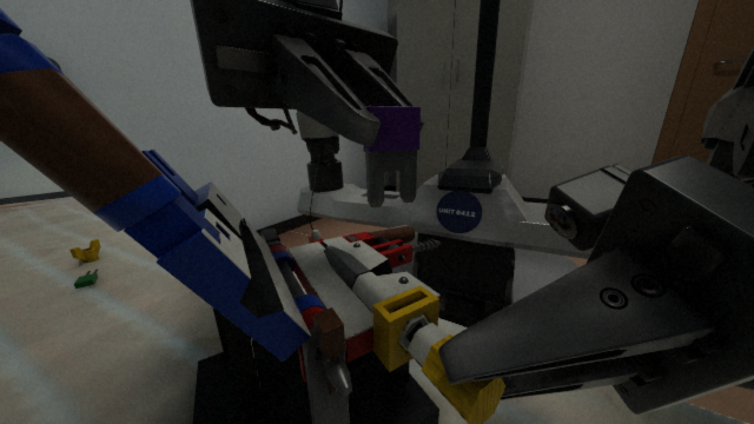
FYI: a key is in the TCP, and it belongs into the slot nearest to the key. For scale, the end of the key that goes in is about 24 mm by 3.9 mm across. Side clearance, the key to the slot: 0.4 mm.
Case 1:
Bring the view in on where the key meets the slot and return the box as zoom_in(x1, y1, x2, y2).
zoom_in(240, 40, 590, 390)
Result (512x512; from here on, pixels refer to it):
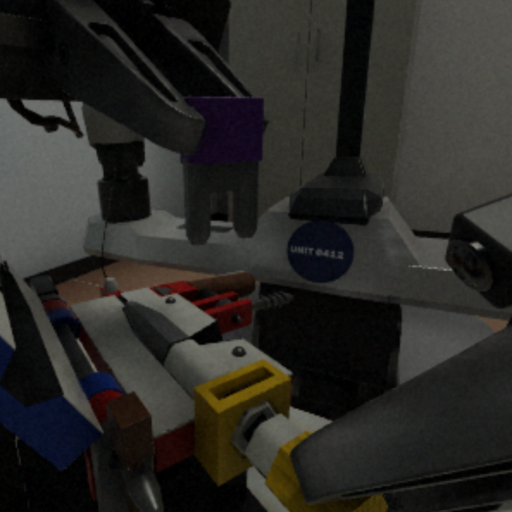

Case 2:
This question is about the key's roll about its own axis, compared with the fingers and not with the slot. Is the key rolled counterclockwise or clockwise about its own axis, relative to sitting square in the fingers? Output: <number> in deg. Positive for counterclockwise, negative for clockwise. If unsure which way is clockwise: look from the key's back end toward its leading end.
-15
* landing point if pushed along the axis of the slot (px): x=222, y=375
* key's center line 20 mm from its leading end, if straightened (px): x=222, y=177
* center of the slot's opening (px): x=242, y=382
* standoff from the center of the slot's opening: 50.5 mm
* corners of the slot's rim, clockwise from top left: x=208, y=389, x=263, y=366, x=275, y=375, x=218, y=400
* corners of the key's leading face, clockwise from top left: x=188, y=244, x=250, y=235, x=254, y=237, x=192, y=246

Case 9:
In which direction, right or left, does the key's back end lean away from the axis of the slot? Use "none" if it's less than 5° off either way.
none

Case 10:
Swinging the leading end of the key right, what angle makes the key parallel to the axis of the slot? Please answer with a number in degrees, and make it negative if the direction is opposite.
0

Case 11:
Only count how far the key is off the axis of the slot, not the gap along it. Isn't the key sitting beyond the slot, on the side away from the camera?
Yes

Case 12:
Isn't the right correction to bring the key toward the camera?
Yes
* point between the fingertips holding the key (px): x=228, y=136
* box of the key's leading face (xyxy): [188, 235, 254, 246]
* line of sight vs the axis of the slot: 54°
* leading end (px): x=222, y=240
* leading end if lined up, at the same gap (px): x=245, y=243

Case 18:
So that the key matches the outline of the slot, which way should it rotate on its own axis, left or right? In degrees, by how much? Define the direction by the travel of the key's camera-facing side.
8° right

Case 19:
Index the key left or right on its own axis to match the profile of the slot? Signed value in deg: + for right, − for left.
+8
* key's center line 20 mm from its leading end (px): x=222, y=177

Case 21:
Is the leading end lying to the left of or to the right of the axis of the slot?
left

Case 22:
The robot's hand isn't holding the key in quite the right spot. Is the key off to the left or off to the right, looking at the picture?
It's off to the left.
